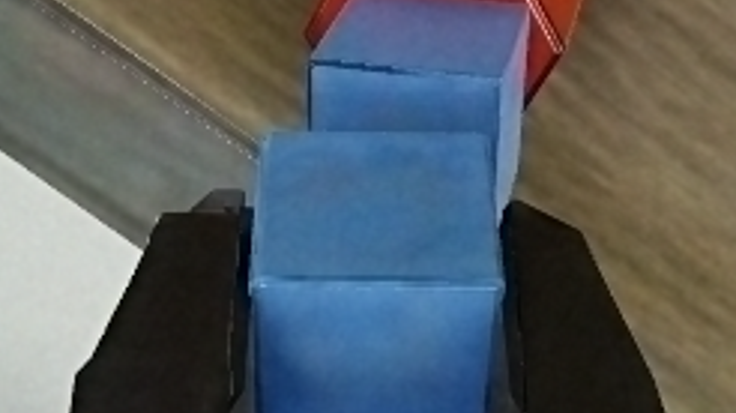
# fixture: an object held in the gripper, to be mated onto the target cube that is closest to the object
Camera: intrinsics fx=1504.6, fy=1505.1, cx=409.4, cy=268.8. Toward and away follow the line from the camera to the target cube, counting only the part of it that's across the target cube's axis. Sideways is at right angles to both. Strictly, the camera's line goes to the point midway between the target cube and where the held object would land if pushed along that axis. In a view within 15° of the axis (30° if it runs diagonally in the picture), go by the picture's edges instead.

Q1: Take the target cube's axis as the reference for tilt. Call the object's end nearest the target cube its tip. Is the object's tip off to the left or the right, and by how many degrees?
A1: The left, 16°
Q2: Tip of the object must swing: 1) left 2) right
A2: 2
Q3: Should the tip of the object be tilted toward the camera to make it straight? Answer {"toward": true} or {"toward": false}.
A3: {"toward": false}
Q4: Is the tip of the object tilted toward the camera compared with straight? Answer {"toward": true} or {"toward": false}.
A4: {"toward": true}
